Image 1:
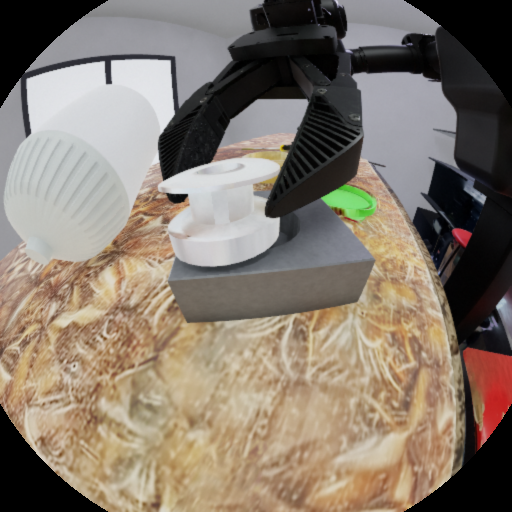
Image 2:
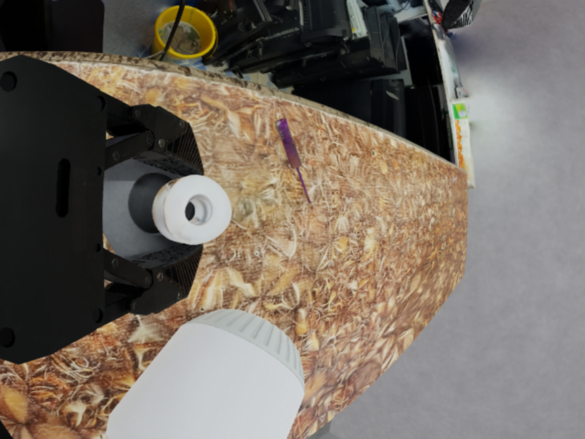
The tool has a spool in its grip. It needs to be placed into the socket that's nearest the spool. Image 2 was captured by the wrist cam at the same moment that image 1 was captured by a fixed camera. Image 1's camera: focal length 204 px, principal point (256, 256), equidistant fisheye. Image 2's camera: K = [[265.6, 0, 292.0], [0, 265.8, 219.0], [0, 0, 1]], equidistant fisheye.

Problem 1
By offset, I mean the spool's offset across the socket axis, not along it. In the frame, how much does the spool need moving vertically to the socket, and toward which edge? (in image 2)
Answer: 6.5 mm, toward the top edge
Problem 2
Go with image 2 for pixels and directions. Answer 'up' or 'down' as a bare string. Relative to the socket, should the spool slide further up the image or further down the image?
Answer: up
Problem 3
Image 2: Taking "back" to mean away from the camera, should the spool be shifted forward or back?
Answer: forward
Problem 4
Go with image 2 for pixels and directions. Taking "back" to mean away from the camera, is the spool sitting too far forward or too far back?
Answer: too far back
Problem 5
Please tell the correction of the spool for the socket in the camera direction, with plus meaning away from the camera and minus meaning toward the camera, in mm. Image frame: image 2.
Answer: -18.4 mm
